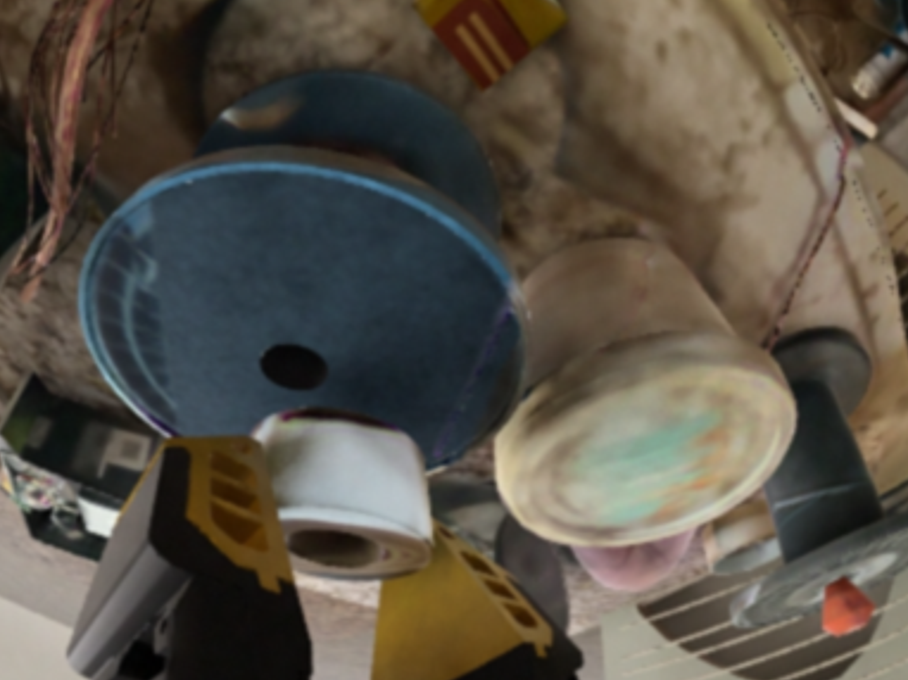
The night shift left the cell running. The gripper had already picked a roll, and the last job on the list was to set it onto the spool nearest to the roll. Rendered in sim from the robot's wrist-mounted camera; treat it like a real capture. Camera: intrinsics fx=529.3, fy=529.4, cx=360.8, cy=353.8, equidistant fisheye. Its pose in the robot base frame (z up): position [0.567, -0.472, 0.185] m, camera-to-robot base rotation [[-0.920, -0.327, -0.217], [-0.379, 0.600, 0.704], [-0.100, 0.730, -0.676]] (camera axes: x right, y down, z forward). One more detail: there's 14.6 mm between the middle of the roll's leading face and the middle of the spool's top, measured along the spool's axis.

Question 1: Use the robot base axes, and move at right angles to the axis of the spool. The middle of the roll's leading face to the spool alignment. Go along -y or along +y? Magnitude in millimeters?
-y, 16.2 mm
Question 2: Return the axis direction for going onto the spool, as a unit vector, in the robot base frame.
[0.00, 0.00, -1.00]
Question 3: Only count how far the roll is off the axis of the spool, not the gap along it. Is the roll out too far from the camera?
Yes
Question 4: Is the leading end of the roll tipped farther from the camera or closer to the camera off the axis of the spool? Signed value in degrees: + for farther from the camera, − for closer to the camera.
0
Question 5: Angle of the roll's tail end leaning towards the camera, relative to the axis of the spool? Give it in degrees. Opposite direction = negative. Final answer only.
0
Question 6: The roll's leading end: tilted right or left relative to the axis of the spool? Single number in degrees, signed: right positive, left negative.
0
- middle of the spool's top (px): [295, 369]
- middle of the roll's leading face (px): [335, 459]
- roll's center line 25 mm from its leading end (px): [323, 536]
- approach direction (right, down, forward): [0.10, -0.73, 0.68]
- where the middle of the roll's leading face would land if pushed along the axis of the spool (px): [341, 420]
